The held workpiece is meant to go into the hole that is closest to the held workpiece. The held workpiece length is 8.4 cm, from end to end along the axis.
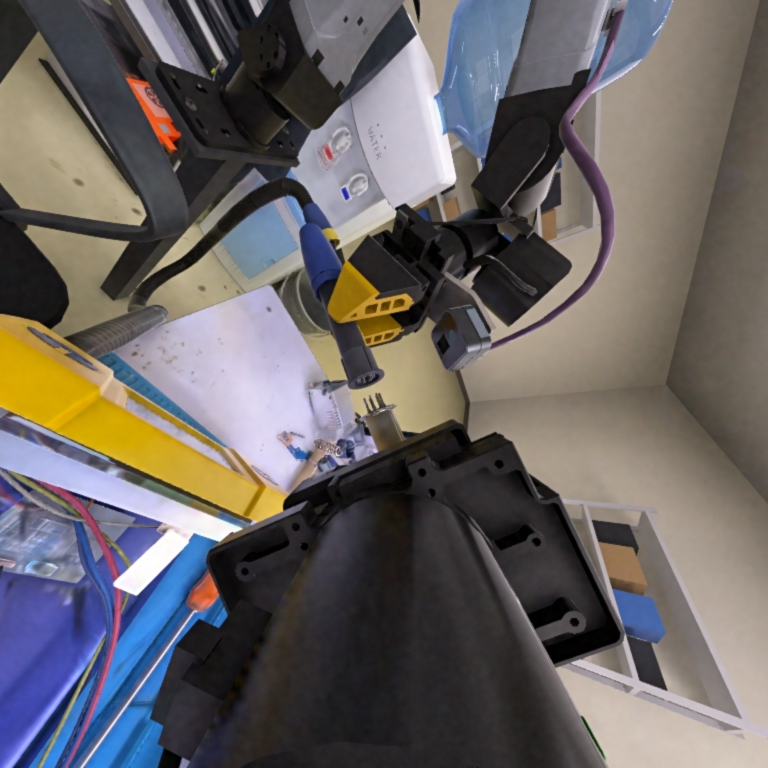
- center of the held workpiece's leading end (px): [371, 396]
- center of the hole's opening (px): [366, 380]
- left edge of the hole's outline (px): [353, 385]
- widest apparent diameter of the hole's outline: 27 px
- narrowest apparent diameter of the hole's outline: 9 px
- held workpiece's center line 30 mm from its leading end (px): [387, 434]
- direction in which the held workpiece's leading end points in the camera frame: [-0.39, -0.90, 0.22]
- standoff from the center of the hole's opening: 13.8 mm
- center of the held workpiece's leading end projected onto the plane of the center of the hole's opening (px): [364, 379]
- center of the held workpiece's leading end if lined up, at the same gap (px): [372, 397]
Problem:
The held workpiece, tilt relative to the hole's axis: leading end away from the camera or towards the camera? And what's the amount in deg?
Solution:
towards, 4°
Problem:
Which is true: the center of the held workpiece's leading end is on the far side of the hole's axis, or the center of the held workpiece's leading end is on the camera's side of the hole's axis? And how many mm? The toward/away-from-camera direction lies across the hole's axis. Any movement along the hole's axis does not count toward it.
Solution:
Can't tell exactly from this view: somewhere between 13.0 mm to the camera's side and 2.0 mm to the camera's side. A closer look or another angle would help.
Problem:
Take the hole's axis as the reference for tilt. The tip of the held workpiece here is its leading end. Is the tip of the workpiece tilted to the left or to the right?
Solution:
The tip is tilted to the left.
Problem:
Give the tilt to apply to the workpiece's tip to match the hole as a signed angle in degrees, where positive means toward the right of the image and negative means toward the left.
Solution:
+2°
